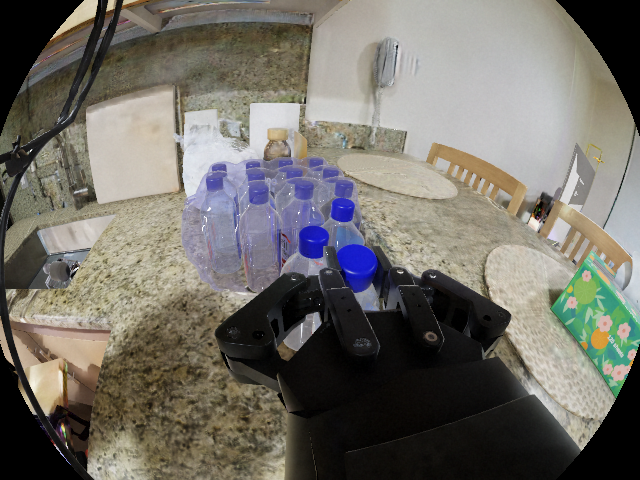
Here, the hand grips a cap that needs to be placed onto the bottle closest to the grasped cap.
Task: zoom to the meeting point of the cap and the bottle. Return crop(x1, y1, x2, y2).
crop(290, 230, 400, 340)
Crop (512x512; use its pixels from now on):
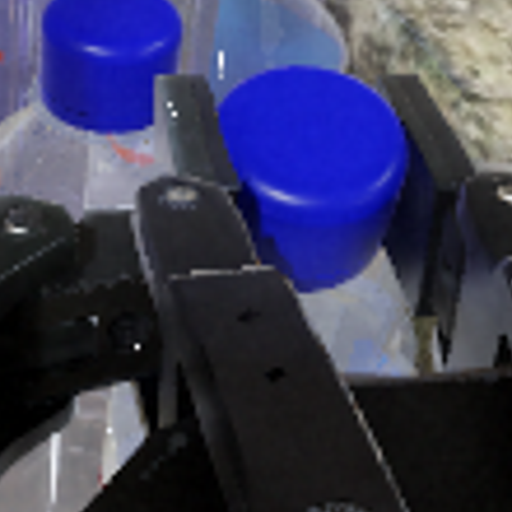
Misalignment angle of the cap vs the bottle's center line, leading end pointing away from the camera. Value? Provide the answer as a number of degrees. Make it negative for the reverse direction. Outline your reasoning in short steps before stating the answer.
Leading end at (292, 214)
20 mm back along its center line: (311, 131)
If it were straight, that would be at (316, 113)
The difference has a component of 16.3 px towards the camera
At about 4.21 px/mm, that's 16.3 / 4.21 = 3.9 mm
Its back end leans asin(3.9 / 20) = 11° that way, so its leading end points away from the camera
Answer: 11
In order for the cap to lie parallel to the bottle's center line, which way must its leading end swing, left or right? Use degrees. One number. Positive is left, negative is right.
0
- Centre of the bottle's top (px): (348, 256)
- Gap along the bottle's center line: 7.4 mm
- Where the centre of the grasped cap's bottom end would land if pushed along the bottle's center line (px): (284, 248)
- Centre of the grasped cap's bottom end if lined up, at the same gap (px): (358, 223)
